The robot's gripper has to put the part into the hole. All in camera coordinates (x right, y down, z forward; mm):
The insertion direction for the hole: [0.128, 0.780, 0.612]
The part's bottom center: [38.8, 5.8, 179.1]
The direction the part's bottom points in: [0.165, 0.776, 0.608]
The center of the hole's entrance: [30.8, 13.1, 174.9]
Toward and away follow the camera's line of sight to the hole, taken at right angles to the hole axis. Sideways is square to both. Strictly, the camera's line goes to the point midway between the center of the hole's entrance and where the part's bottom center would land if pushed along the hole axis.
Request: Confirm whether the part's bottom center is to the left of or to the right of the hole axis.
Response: right
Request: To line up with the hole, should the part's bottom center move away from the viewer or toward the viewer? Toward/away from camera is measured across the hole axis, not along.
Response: toward
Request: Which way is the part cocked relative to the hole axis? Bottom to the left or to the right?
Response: right
